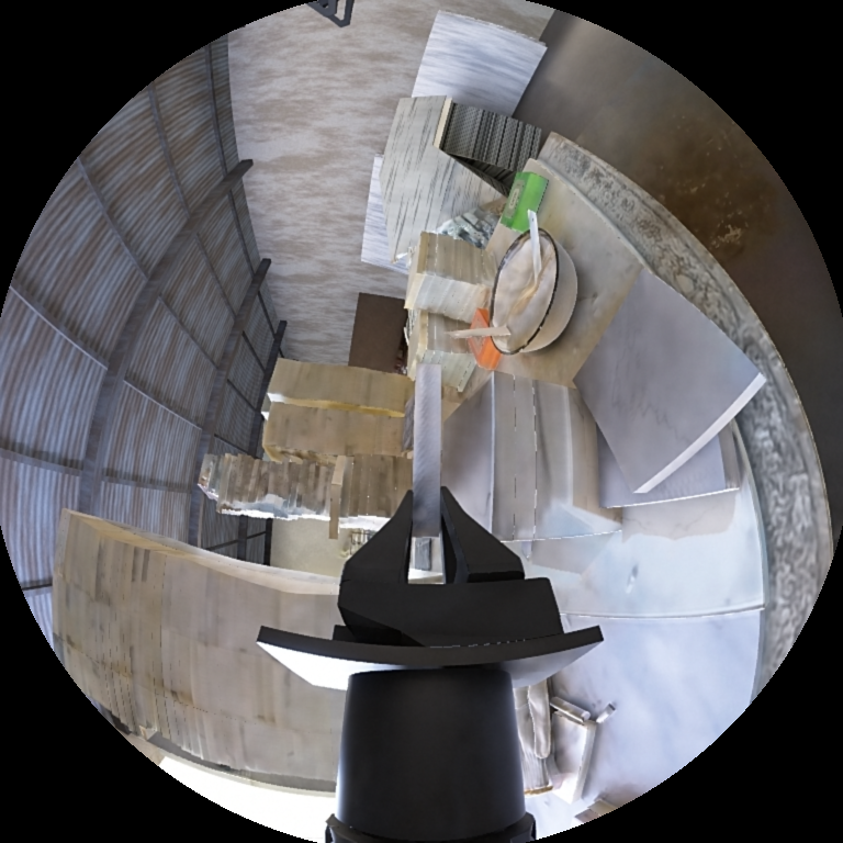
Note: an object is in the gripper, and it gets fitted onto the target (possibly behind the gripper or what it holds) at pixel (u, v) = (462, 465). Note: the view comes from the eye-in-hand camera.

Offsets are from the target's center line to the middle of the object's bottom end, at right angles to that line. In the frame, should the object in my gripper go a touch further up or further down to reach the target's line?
down
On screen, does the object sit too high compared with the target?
Yes
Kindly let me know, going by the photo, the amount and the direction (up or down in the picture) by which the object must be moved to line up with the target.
Down, 4.6 mm
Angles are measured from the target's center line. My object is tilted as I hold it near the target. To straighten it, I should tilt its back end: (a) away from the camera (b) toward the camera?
b
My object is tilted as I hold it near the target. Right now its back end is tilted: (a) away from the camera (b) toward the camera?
a
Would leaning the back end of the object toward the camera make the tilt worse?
No
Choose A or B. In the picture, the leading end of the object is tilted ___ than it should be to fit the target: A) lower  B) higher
B
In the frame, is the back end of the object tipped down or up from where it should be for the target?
down
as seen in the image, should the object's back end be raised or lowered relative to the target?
it should be raised.
